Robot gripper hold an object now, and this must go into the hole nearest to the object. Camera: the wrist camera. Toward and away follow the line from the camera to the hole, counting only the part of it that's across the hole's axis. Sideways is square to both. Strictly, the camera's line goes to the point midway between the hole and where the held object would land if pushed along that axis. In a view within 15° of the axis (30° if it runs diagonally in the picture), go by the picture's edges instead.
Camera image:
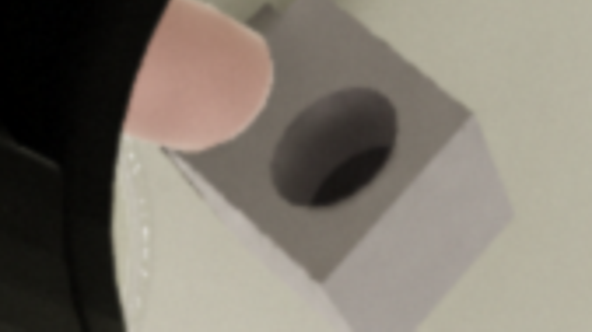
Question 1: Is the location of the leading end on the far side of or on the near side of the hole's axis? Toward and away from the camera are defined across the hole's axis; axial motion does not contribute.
near side
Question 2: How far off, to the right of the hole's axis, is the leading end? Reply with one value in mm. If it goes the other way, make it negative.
-5.8
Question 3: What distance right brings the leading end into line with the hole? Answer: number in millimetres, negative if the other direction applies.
5.8
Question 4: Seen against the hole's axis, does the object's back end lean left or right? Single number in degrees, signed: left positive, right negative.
19
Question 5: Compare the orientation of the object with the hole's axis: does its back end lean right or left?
left
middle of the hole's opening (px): (334, 147)
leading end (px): (243, 101)
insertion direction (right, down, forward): [0.26, 0.48, 0.84]
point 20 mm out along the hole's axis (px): (301, 89)
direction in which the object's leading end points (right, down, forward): [0.57, 0.36, 0.74]
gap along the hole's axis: 35.4 mm
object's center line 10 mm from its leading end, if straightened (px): (221, 68)
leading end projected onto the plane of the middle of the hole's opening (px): (309, 202)
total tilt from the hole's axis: 20°
